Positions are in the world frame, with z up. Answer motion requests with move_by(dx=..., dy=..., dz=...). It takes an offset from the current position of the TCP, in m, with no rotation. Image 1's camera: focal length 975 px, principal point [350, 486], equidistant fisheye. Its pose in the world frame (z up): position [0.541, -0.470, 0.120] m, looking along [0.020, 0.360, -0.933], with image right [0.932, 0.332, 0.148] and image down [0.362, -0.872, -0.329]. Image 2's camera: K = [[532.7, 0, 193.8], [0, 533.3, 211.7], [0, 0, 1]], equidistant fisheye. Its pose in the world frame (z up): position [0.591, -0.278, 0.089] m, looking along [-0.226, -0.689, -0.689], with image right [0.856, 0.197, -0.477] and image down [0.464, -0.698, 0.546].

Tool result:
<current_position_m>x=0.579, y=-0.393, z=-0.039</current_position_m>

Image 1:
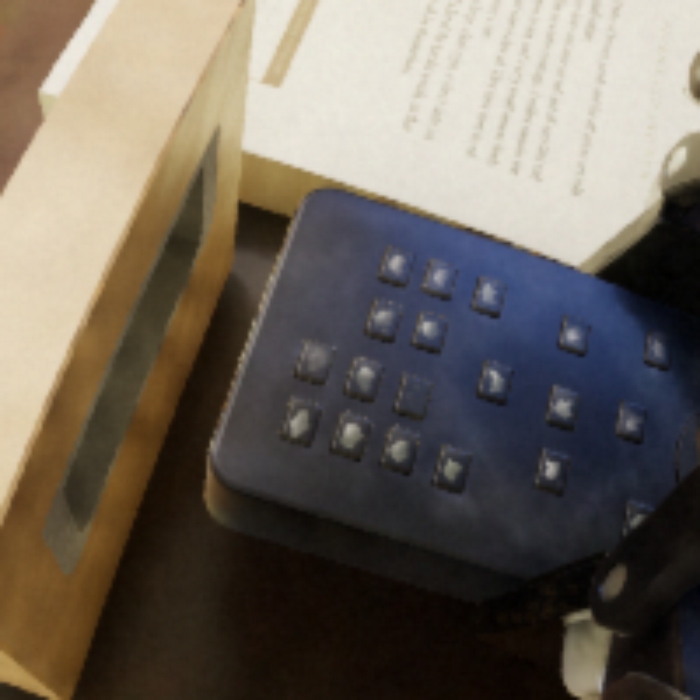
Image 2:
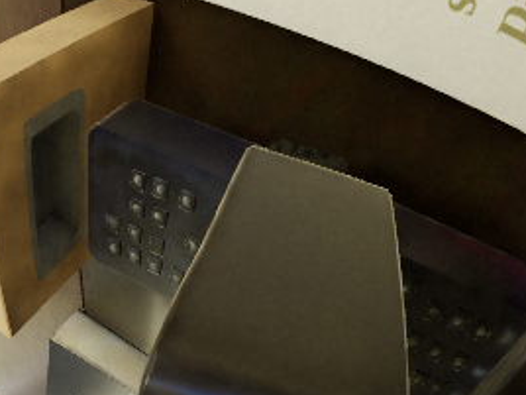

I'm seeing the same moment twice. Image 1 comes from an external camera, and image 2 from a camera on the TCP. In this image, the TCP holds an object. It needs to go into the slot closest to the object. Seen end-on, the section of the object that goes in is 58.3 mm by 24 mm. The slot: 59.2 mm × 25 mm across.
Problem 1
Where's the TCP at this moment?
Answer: x=0.579, y=-0.393, z=-0.039
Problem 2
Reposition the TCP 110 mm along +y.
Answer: move_by(dx=0.000, dy=0.110, dz=0.000)
